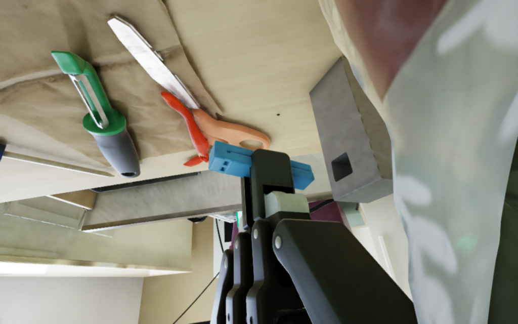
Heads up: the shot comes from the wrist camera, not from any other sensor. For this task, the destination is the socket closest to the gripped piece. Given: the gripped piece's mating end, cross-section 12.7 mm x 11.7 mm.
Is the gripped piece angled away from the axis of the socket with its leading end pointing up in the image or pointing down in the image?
Down
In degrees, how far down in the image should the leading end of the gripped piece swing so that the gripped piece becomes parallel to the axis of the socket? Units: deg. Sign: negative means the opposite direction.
-5
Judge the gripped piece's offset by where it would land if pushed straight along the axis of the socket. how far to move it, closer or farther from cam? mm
farther, 7.2 mm
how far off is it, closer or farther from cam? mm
closer, 7.2 mm
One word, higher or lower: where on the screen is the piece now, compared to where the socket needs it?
lower
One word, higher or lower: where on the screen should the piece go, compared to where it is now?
higher
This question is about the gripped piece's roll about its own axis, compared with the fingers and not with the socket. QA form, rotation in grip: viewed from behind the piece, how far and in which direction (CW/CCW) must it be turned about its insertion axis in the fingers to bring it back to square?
11° CW
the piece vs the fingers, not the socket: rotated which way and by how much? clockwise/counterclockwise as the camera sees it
counterclockwise, 11°
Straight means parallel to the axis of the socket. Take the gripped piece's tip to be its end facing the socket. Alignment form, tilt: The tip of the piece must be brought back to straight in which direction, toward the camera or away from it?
The tip must be brought back 2° away from the camera.
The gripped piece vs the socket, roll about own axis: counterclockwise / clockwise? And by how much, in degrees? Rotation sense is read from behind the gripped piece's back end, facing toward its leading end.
Counterclockwise, 12 deg
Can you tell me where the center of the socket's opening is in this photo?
[341, 167]
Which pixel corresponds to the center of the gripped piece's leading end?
[308, 177]
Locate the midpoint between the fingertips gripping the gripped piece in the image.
[264, 159]
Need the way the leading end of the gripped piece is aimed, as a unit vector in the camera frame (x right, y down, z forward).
[0.91, 0.21, 0.37]
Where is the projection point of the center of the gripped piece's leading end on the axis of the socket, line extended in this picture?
[303, 161]
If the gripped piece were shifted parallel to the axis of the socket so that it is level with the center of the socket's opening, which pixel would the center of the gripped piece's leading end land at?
[346, 182]
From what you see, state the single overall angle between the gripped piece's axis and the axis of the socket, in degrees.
5 deg
